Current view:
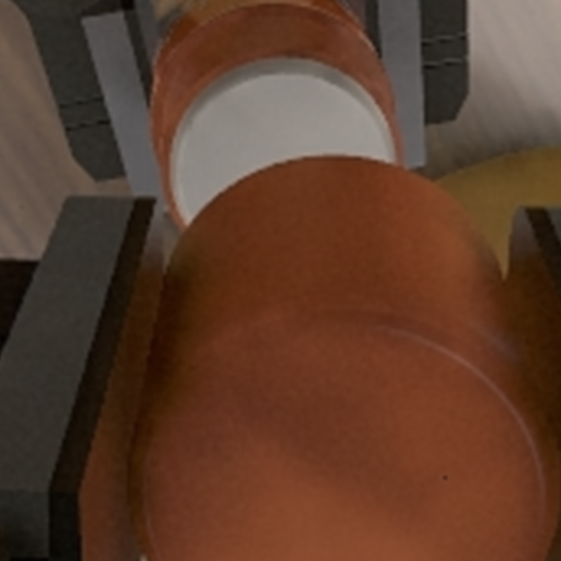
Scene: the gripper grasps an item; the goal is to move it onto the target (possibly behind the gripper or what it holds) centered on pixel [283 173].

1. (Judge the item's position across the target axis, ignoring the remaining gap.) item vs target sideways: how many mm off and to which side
2 mm, right

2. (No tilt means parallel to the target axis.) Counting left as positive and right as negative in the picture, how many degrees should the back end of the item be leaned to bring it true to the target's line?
-4°

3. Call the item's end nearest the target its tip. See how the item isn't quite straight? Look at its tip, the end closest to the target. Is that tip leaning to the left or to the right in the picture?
Right

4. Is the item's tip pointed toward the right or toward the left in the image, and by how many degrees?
Toward the right, 4°

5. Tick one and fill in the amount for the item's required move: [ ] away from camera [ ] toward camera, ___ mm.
Toward camera, 2 mm

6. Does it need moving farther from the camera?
No.
